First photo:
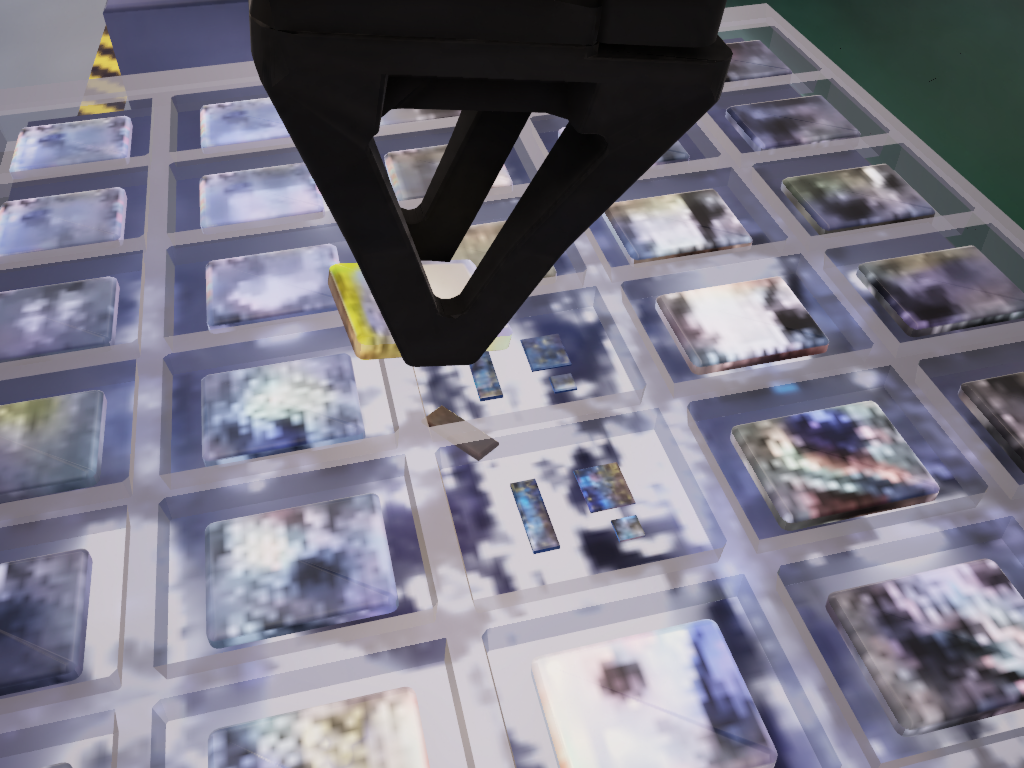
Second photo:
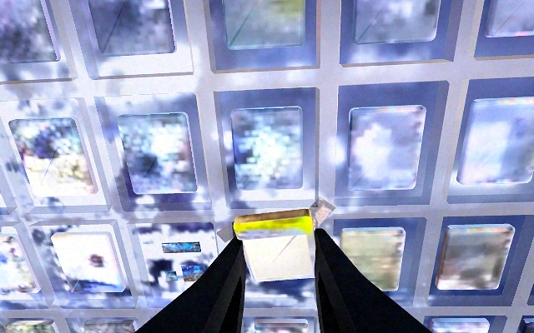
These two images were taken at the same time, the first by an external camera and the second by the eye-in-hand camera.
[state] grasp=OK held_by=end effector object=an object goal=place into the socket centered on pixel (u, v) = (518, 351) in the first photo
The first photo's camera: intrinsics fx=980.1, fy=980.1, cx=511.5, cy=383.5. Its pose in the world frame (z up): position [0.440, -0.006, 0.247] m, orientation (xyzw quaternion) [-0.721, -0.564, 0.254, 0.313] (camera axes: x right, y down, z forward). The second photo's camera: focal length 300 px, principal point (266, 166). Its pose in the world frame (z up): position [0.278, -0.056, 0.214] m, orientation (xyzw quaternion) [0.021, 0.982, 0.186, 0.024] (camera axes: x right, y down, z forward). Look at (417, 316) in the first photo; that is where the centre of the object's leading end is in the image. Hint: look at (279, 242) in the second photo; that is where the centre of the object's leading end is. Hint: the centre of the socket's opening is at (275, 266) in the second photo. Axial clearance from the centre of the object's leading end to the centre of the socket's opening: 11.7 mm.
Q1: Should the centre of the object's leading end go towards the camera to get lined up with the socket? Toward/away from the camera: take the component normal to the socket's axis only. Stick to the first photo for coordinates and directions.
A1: No
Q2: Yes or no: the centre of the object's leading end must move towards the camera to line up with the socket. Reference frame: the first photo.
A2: No
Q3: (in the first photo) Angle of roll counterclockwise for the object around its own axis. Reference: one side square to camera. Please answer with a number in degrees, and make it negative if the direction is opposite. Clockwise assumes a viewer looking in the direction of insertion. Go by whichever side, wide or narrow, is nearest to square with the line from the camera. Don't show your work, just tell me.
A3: 24
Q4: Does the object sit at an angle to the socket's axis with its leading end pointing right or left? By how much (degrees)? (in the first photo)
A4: Left, 13 degrees
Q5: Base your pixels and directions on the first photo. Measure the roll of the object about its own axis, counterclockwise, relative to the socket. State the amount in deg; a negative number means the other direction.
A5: 7
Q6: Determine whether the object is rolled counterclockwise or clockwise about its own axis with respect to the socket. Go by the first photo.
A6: Counterclockwise
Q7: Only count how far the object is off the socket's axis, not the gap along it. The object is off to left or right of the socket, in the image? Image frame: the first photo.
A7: Left
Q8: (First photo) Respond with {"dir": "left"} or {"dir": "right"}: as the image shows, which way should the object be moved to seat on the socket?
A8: {"dir": "right"}
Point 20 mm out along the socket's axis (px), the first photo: (517, 276)
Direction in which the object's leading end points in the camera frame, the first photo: [-0.22, 0.75, 0.63]
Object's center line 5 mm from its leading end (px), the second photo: (279, 253)
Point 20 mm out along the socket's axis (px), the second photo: (274, 303)
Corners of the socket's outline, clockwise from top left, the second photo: (227, 221), (318, 219), (317, 307), (237, 307)
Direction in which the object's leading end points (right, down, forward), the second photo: [0.04, -0.57, 0.82]
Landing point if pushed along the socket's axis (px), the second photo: (279, 225)
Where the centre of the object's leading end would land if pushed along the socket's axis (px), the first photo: (421, 359)
